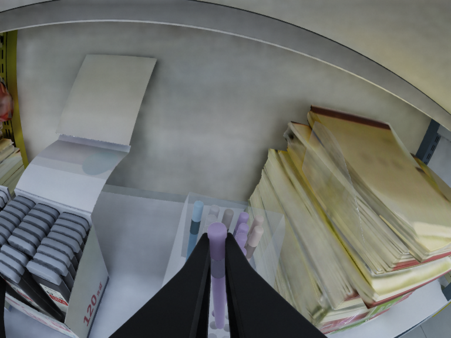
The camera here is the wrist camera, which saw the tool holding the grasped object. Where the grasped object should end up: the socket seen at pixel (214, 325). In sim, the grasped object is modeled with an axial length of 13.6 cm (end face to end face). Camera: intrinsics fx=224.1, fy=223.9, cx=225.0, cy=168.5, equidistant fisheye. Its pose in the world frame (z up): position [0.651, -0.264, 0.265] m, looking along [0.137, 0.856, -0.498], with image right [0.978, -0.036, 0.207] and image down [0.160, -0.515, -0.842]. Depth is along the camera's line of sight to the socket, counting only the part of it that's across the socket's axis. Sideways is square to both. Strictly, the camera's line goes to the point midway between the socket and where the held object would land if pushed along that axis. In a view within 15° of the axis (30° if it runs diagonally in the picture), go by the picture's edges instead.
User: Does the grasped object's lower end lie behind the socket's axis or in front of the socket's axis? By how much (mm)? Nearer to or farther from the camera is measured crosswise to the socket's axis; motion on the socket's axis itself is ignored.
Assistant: 4.5 mm in front
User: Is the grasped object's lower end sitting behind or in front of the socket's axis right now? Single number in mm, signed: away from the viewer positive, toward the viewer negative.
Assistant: -4.5
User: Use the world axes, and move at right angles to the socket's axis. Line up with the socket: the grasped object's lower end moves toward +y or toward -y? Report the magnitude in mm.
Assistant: 6.2 mm +y
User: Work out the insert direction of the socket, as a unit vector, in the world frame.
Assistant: [0.00, 0.00, -1.00]
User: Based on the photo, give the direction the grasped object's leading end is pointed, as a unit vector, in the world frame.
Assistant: [0.20, 0.01, -0.98]
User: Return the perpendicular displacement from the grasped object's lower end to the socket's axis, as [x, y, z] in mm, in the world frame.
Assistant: [-2.1, 6.2, 0.0]
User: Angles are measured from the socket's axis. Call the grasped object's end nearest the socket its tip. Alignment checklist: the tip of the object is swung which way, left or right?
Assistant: right
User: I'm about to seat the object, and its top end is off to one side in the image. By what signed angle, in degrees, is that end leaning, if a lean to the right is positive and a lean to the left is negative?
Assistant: -10°
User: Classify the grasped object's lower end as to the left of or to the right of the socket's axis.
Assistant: right
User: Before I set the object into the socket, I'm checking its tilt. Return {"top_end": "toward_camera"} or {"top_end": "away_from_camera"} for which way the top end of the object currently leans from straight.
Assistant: {"top_end": "toward_camera"}
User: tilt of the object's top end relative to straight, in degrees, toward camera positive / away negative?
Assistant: +6°
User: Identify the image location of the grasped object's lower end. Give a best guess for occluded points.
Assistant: (220, 325)
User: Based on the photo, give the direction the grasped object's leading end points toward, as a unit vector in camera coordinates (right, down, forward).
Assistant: [-0.01, 0.85, 0.53]
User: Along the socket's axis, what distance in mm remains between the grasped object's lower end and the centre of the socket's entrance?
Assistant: Can't tell exactly from this far: roughly 2 to 27 mm. A closer look would help.
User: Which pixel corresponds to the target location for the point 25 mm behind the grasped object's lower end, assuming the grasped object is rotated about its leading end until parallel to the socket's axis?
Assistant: (225, 316)
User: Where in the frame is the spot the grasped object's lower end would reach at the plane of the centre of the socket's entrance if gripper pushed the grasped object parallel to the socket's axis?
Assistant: (216, 330)
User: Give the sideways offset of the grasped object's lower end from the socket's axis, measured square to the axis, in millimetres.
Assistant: 6.5
